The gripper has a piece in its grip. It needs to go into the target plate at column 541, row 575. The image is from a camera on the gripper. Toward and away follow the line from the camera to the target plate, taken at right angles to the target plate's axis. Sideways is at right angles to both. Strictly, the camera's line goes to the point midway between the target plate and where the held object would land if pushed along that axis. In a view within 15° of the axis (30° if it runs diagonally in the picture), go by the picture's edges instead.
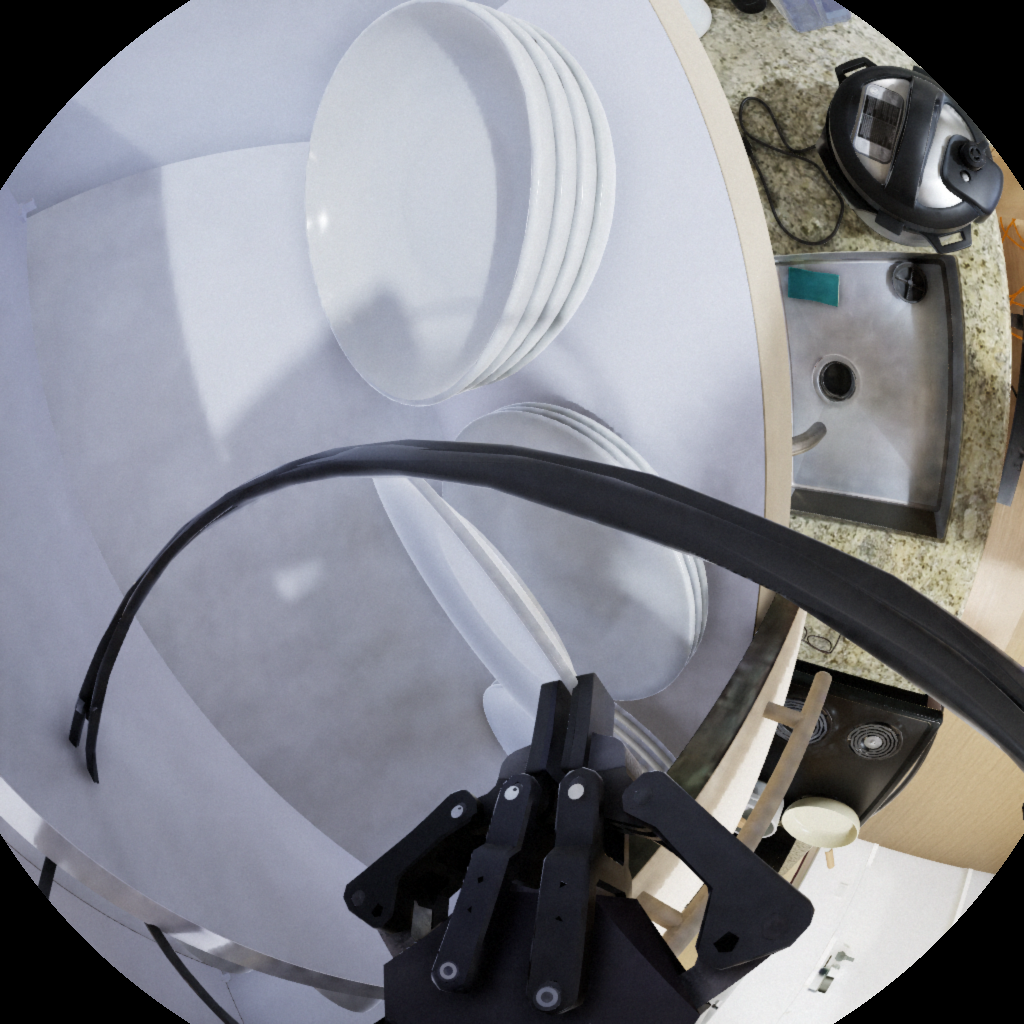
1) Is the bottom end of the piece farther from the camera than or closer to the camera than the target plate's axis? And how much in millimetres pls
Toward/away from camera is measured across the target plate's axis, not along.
Closer, 15.0 mm
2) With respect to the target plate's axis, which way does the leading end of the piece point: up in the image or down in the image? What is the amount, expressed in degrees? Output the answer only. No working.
0°
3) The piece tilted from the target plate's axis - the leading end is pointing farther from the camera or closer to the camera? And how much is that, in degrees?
Closer, 14°
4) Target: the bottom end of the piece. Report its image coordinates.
(501,601)
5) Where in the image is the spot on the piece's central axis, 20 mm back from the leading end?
(473,621)
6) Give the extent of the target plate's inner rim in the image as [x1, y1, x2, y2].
[446, 422, 683, 695]
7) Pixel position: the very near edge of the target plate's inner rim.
(638,502)
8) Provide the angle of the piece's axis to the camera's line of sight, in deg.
78°
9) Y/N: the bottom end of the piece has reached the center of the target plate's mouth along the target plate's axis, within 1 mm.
No
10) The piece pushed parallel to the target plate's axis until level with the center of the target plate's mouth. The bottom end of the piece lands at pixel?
(550,566)
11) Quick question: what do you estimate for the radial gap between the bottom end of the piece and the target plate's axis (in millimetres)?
15.0 mm
